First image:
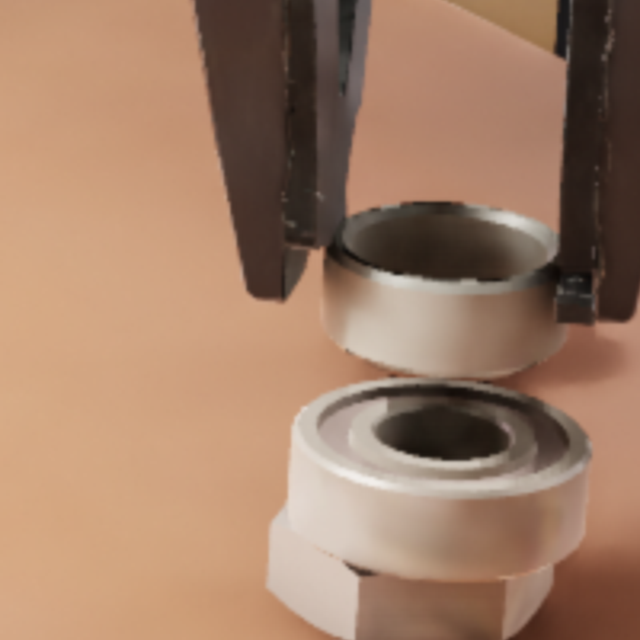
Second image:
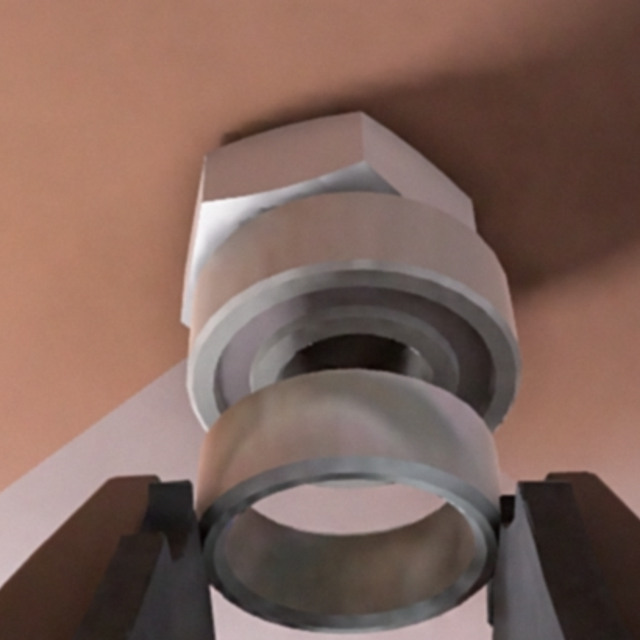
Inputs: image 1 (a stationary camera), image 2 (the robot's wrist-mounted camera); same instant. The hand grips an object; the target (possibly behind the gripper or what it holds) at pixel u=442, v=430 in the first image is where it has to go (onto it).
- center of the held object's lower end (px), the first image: (443, 333)
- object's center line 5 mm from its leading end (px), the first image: (448, 267)
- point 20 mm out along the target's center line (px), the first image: (459, 163)
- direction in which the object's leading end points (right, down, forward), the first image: [-0.07, 0.91, 0.40]
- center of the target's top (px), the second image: (354, 392)
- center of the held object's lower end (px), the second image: (348, 461)
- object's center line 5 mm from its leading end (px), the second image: (349, 531)
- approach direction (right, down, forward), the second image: [-0.02, -0.76, 0.65]
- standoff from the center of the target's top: 0.7 cm
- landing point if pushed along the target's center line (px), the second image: (346, 377)
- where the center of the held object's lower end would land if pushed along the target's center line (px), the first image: (438, 422)
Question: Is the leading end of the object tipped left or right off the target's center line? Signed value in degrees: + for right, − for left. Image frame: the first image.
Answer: 0
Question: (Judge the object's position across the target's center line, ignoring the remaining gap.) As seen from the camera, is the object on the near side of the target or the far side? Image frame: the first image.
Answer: far
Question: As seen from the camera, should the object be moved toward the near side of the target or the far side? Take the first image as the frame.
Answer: near
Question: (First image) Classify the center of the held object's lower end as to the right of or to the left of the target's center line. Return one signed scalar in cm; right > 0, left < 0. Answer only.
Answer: 0.0
